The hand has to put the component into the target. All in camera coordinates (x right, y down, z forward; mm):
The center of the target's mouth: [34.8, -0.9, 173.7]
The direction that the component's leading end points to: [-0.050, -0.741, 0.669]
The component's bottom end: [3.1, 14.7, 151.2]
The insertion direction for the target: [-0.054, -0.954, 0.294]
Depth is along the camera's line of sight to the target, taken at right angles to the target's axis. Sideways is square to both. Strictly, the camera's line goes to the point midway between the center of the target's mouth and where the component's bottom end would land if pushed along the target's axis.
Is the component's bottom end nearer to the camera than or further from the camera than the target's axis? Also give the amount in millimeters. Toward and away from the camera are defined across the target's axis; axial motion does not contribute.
nearer, 21.1 mm

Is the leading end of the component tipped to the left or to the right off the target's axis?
left

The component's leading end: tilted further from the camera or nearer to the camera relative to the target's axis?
further

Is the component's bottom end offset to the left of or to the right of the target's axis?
left
